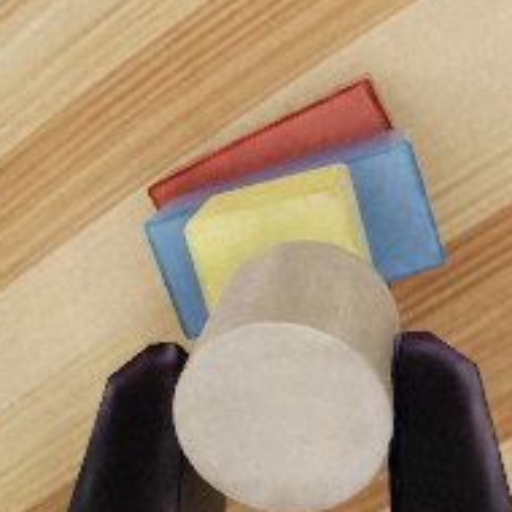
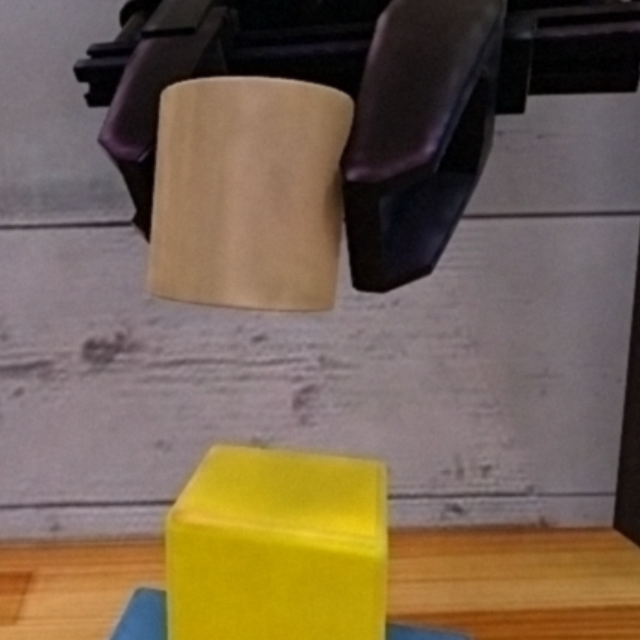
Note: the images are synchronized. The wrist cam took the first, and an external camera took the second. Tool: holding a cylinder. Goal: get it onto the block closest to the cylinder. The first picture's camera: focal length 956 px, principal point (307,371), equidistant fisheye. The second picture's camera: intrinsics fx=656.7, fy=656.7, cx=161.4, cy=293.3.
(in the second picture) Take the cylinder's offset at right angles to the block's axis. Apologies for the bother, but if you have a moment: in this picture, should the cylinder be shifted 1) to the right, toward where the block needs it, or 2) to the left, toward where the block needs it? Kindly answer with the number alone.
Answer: 1
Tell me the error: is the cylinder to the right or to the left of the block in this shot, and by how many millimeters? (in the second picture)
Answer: To the left, 6.9 millimeters
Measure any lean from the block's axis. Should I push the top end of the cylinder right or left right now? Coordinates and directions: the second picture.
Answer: Left
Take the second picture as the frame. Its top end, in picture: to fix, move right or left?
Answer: left
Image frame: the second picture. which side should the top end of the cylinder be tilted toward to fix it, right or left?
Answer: left
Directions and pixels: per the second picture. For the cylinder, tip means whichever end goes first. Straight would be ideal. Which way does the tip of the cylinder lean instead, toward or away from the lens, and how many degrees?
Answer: Toward the lens, 5°
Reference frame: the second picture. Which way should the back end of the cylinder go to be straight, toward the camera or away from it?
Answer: Toward the camera, by 5°.
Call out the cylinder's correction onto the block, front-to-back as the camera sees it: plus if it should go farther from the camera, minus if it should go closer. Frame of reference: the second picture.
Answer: -2.1 mm
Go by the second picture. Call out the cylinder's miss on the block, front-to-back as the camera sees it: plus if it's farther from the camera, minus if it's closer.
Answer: +2.1 mm
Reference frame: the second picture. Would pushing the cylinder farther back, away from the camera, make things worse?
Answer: Yes
